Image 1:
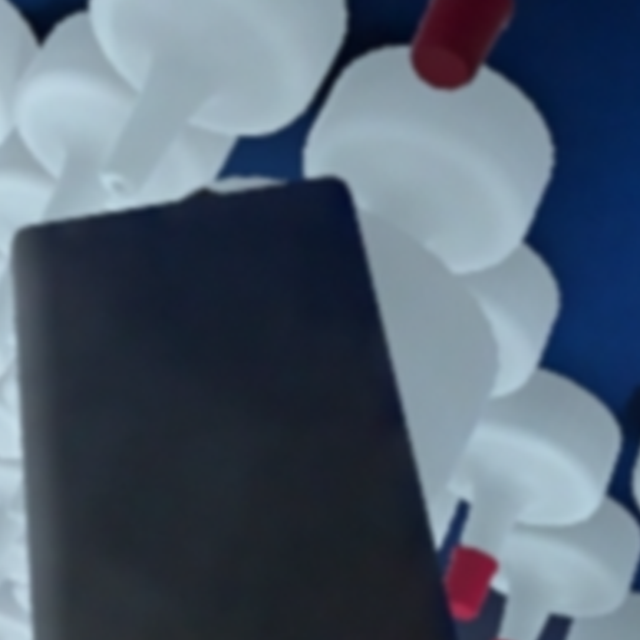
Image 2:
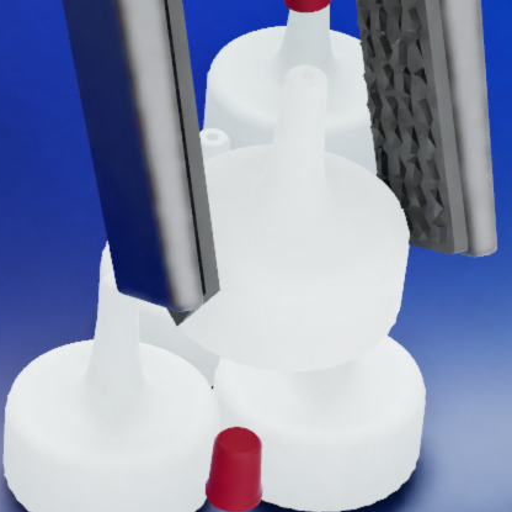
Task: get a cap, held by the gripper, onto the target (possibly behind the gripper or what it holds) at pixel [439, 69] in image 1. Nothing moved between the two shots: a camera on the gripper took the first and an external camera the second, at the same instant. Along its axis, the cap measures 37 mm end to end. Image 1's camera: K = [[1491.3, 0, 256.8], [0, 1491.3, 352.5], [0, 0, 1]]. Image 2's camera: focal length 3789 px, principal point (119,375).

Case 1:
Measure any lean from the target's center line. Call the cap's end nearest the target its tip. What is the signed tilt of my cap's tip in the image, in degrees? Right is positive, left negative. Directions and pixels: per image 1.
3°
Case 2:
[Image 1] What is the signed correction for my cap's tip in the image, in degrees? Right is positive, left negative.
-3°
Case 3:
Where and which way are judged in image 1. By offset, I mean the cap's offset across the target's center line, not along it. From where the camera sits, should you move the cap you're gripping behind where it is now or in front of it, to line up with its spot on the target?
In front
